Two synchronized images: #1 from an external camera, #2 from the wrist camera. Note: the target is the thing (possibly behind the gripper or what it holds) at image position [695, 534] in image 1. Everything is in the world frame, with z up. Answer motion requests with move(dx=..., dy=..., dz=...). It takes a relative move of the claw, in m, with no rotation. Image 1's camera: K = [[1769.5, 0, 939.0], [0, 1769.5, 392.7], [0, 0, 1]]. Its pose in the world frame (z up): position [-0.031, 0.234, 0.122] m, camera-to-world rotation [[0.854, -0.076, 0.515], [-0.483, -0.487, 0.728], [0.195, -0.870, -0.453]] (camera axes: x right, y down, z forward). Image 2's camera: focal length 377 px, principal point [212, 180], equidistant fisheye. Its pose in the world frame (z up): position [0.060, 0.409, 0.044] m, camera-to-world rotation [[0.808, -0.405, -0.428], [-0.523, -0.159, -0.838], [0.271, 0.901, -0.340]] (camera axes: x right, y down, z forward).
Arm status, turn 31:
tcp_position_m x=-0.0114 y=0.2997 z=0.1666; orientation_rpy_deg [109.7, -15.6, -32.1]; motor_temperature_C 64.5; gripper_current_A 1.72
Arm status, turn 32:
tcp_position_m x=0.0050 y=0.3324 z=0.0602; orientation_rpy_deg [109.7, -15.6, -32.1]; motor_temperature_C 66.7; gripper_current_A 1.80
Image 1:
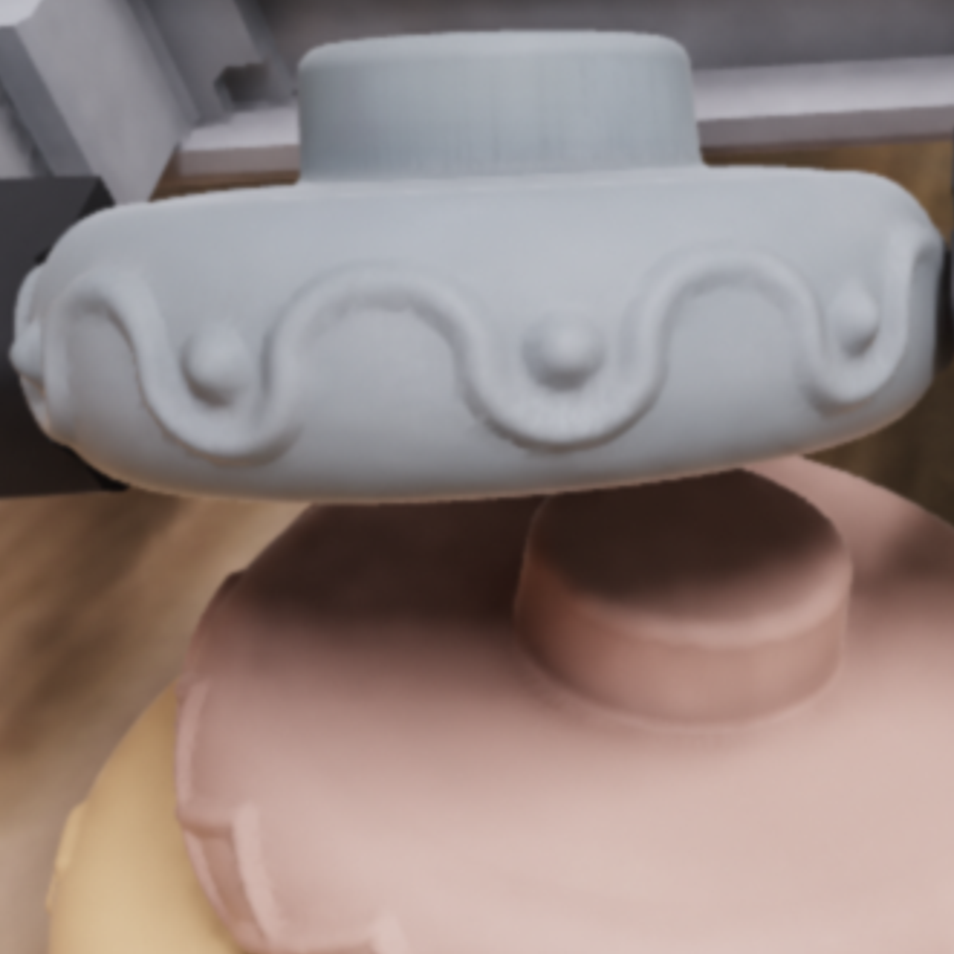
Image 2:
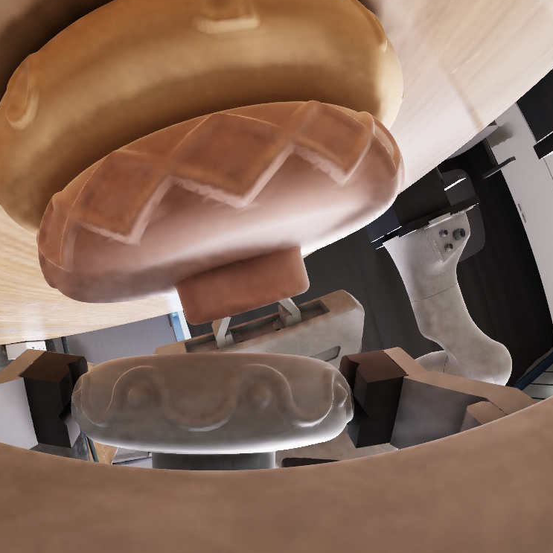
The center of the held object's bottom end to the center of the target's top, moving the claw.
move(dx=0.0162, dy=0.0037, dz=-0.0130)
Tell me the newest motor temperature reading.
66.7 C
